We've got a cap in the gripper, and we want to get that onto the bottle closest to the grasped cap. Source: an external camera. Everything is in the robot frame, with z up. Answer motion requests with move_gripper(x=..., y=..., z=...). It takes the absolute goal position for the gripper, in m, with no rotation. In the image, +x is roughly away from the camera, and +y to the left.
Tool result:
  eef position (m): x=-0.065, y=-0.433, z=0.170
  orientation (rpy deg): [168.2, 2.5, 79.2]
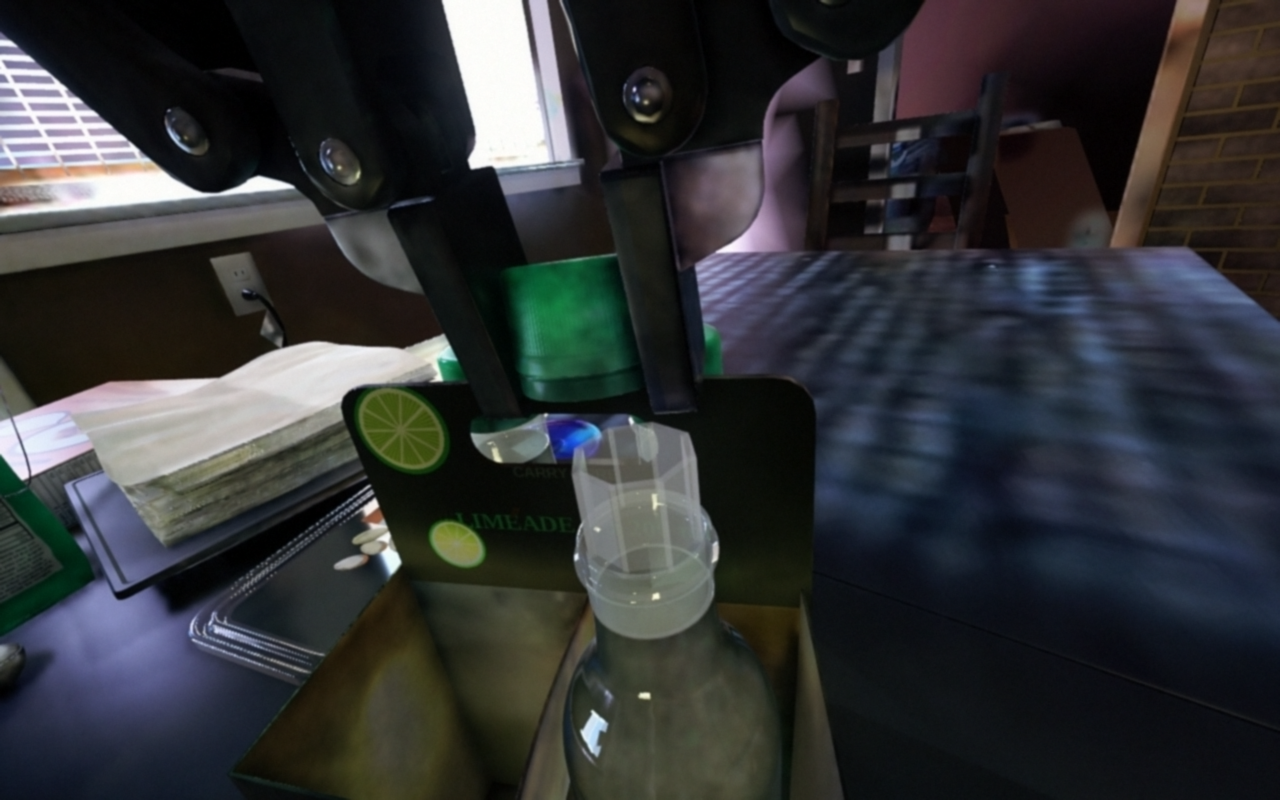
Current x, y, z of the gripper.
x=-0.065, y=-0.433, z=0.170
